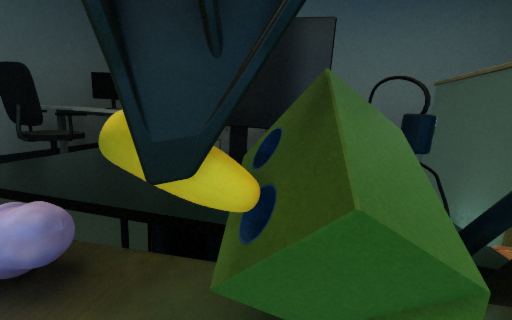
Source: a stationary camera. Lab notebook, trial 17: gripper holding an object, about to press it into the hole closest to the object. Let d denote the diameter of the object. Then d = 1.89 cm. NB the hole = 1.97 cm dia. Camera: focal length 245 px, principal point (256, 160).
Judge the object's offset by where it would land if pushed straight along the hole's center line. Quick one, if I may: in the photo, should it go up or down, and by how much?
Down, 3.4 mm

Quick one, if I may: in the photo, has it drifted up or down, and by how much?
Up, 3.4 mm

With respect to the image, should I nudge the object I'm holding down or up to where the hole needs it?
down

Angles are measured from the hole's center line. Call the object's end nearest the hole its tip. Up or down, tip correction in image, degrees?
Down 2°

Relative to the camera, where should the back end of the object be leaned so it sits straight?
Toward the camera

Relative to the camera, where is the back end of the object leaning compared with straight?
Away from the camera
